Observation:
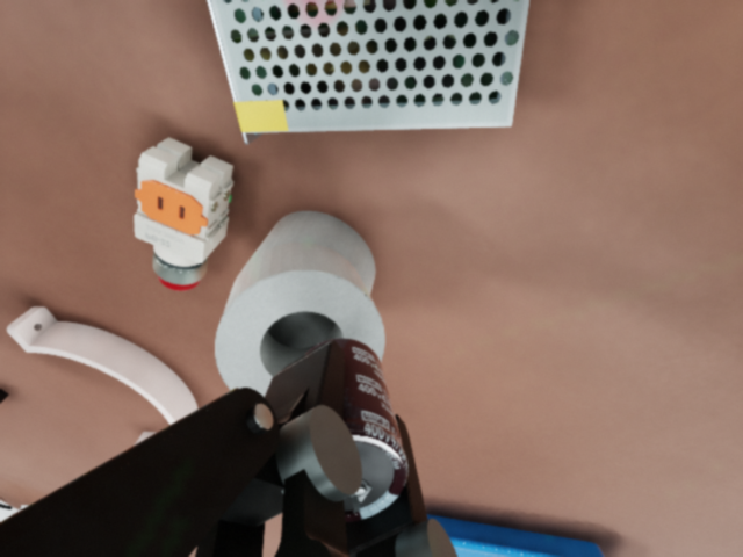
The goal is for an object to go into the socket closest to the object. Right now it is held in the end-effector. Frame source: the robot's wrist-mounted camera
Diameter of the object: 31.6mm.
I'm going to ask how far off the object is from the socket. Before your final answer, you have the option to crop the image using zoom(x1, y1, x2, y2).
zoom(210, 220, 450, 460)
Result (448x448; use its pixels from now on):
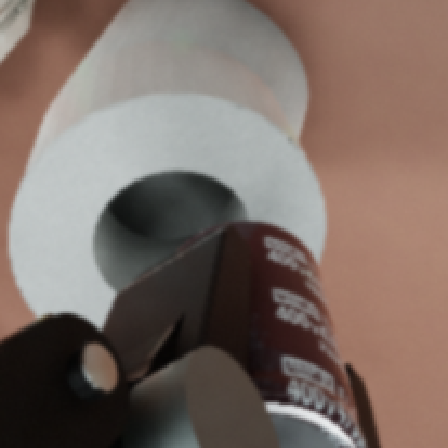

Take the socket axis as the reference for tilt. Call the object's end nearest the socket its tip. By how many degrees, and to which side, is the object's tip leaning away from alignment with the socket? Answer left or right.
5 degrees, right

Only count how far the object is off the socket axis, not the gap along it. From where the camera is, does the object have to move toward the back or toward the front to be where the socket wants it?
front

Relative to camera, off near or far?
Far
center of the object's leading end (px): x=241, y=288
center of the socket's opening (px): x=174, y=242
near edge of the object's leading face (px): x=232, y=218
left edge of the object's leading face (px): x=161, y=300
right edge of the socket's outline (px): x=252, y=228
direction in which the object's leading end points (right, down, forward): [-0.12, -0.35, 0.93]
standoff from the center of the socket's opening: 17 mm
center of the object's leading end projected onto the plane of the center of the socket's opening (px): x=231, y=244
